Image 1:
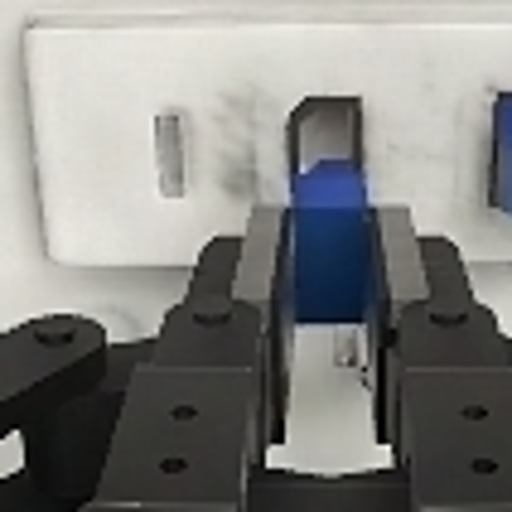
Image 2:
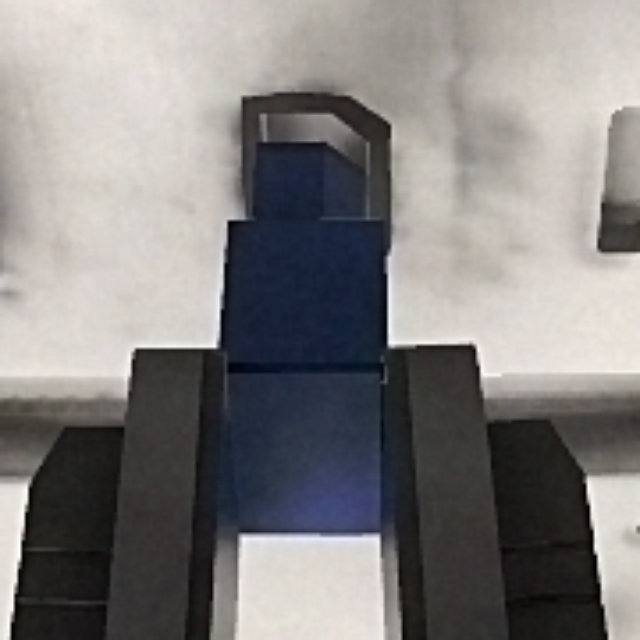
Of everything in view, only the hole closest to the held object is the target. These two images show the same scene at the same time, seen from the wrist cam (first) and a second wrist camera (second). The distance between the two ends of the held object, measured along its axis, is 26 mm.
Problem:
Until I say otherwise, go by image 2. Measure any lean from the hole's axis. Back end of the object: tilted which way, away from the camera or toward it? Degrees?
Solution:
Away from the camera, 4°
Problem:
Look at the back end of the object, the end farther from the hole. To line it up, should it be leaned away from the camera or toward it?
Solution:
Toward it
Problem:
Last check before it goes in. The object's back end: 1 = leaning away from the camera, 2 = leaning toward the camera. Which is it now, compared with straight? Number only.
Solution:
1
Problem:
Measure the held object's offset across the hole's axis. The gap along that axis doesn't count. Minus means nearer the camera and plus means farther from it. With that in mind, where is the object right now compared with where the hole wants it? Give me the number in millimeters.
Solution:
-5.4 mm
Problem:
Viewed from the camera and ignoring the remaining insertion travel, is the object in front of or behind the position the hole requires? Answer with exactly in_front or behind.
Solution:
in_front
